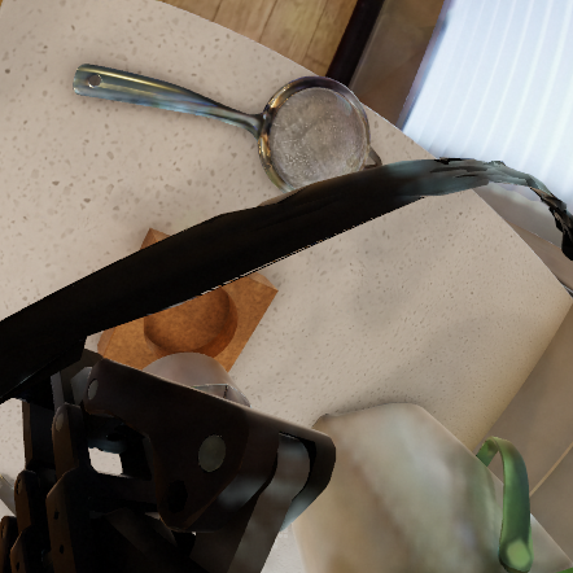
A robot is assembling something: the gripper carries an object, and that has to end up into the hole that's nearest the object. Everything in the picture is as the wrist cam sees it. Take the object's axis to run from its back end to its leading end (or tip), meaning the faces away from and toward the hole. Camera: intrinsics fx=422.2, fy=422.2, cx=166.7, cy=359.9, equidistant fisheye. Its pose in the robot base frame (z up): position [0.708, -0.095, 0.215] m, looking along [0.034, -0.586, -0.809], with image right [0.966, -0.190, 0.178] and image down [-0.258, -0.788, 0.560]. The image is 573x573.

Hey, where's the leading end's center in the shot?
(178, 395)
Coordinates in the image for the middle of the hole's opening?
(191, 325)
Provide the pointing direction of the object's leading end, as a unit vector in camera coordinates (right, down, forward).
[-0.23, -0.58, 0.78]
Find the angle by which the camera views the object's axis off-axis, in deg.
43°
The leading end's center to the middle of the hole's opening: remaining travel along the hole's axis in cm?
5.4 cm
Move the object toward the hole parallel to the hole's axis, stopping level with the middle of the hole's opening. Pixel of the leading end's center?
(159, 337)
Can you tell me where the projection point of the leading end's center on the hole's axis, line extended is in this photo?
(216, 381)
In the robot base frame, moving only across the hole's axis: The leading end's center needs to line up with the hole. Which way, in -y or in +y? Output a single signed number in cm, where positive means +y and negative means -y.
0.2
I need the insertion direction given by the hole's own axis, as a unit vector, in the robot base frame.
[0.00, 0.00, -1.00]
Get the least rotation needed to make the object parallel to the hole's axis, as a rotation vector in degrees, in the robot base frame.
[-2, -3, 0]
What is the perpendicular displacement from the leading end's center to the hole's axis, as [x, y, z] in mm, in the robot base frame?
[19.4, 2.0, 0.0]
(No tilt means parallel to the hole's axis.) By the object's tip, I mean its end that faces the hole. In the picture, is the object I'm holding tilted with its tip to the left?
Yes
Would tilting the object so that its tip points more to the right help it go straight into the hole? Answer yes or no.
yes
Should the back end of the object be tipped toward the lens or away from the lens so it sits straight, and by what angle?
Toward the lens, 2°
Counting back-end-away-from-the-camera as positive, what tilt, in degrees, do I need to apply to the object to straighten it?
-2 degrees
